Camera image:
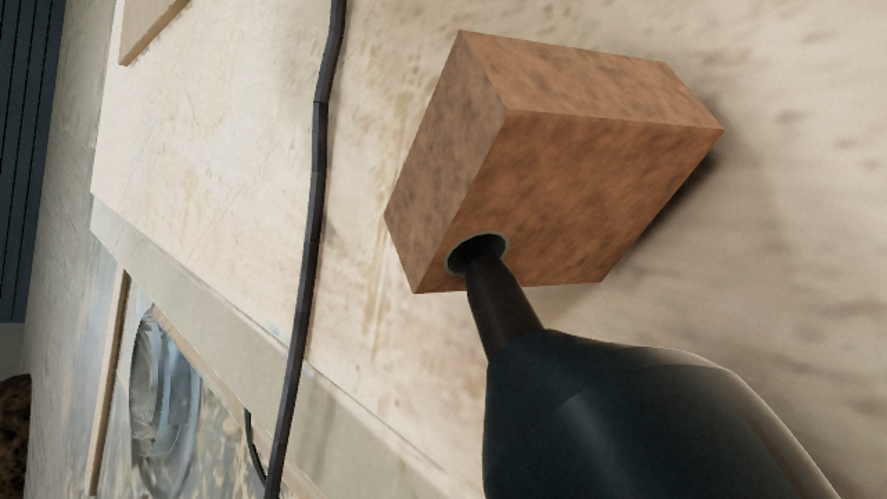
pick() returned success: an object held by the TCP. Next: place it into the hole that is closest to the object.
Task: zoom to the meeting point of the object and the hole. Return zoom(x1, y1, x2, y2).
zoom(330, 140, 630, 440)
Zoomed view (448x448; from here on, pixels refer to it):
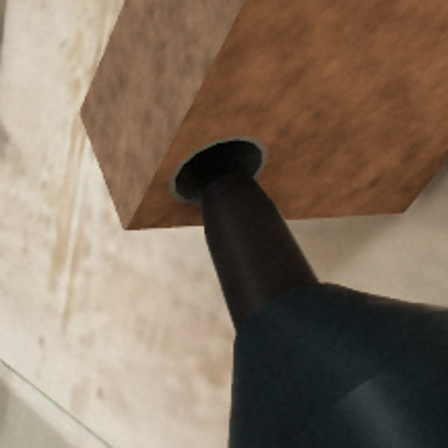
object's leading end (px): (228, 193)
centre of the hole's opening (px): (218, 171)
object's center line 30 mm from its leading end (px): (295, 347)
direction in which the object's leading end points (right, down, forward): [-0.28, -0.71, 0.64]
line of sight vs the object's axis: 53°
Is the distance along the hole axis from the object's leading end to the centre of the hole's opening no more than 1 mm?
yes
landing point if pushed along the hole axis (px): (227, 191)
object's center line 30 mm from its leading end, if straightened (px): (302, 352)
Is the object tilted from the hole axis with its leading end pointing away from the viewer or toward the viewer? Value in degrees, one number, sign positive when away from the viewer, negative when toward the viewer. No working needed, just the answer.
6
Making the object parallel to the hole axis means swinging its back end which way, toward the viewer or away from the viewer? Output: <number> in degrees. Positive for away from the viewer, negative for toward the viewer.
6
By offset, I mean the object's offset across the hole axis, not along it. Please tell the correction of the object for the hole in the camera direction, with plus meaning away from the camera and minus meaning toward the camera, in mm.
-6.4 mm
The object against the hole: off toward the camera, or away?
away
